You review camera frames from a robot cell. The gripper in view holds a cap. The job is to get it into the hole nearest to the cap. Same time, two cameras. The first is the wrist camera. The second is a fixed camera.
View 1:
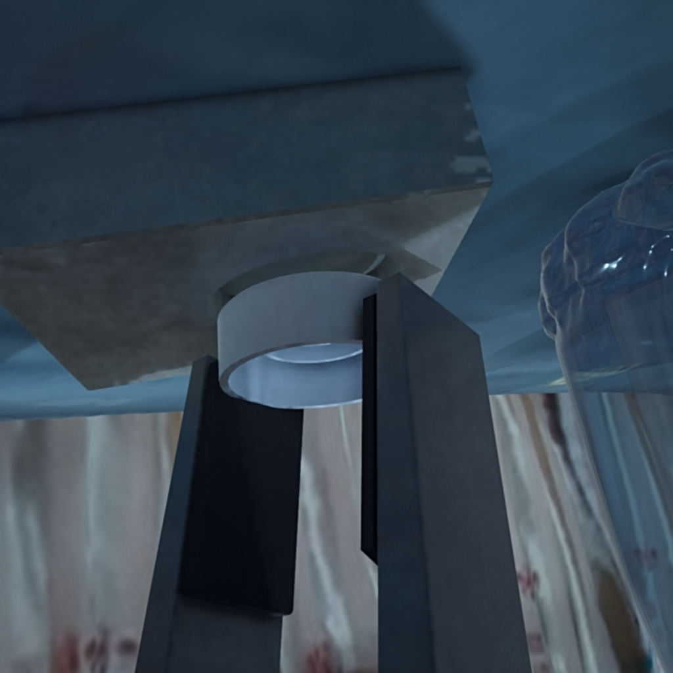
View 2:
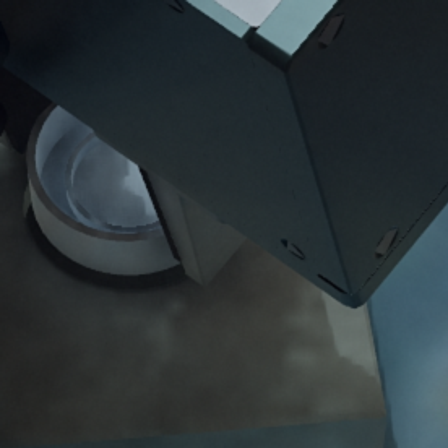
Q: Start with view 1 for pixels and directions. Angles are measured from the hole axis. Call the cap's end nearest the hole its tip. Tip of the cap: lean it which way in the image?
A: Left
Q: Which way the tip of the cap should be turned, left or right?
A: It should be turned to the left.
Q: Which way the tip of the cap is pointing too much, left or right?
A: It points too much to the right.
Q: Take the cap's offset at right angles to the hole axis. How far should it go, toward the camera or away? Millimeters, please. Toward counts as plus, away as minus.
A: +0.6 mm
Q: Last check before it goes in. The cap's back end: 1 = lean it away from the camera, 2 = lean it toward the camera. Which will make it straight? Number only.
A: 1
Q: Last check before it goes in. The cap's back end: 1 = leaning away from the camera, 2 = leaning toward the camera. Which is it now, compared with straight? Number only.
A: 2
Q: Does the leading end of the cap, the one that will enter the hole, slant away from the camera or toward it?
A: away
